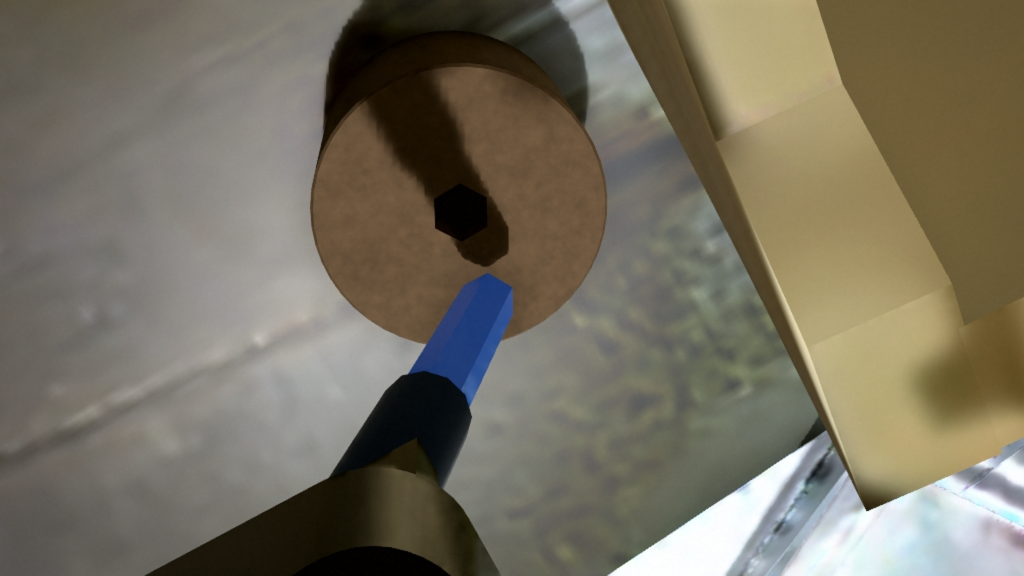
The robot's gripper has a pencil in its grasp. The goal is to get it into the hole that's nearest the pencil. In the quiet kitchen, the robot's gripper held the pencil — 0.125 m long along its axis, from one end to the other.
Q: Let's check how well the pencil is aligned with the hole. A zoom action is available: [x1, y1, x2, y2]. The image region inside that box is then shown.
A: [340, 100, 660, 420]
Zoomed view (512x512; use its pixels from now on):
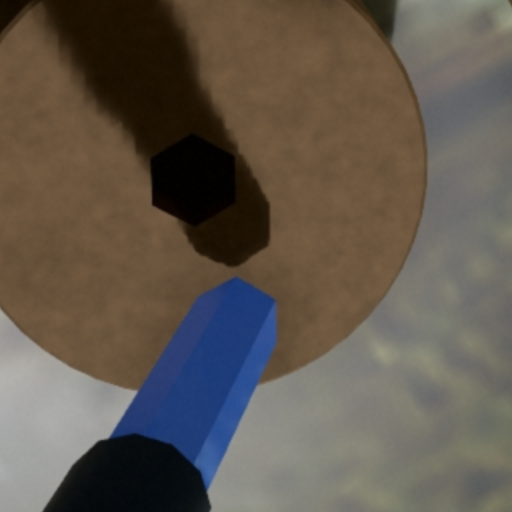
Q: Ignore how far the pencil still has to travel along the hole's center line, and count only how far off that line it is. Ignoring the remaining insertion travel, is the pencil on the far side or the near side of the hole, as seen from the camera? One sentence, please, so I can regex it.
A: It is on the far side.
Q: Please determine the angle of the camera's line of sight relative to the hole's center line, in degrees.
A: 18°
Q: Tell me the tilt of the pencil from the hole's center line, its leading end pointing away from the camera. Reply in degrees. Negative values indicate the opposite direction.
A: 5
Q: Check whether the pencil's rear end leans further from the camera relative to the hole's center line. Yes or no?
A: no
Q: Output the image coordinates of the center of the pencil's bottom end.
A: [237, 319]
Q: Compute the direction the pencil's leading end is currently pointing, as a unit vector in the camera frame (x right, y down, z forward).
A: [0.16, -0.32, 0.94]
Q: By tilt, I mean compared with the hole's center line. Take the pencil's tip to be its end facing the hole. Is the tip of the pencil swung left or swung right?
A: It's swung right.
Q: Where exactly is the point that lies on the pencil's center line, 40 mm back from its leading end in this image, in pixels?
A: [151, 477]
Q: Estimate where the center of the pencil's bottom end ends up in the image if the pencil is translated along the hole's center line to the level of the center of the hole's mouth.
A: [226, 271]
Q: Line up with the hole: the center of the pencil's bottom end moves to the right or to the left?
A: left
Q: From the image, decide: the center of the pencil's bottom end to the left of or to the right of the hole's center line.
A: right
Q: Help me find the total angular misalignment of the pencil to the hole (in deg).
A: 15°
